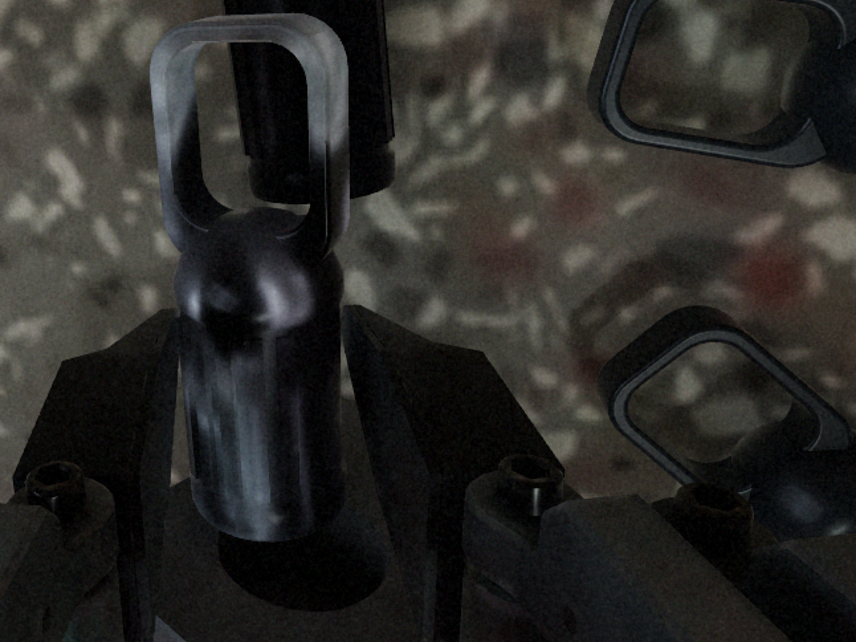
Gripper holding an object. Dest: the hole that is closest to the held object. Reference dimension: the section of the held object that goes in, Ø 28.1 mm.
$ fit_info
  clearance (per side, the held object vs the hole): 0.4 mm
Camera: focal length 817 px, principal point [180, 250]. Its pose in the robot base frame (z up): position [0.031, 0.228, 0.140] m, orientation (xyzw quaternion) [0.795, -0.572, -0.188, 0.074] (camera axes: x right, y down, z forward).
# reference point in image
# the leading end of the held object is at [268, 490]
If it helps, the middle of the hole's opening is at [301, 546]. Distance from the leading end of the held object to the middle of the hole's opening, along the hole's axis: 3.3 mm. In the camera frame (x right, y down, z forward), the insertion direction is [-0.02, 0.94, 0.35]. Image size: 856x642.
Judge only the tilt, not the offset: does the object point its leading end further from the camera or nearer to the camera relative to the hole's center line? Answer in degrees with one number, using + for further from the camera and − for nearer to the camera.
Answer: 1

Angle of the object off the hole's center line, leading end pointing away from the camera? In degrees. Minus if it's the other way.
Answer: 1
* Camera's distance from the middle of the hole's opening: 14.7 cm
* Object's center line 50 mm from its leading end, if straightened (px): [286, 224]

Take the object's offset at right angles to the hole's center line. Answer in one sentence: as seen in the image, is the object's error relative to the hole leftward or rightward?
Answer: Its error is leftward.

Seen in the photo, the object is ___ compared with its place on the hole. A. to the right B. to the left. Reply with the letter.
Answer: B
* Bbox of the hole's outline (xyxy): [217, 492, 388, 611]

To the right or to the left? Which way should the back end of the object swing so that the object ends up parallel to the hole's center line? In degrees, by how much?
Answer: Right, 5°

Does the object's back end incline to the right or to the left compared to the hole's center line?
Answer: Left
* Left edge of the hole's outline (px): [215, 535]

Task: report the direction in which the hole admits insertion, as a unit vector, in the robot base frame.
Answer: [-0.96, -0.26, 0.00]
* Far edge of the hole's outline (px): [303, 493]

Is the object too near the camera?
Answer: No

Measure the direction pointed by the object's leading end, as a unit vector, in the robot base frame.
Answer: [-0.94, -0.35, -0.02]

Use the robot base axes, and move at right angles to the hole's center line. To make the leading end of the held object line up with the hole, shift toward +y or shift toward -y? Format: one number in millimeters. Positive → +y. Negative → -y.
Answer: -6.5
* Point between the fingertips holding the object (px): [260, 322]
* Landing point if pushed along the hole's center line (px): [267, 505]
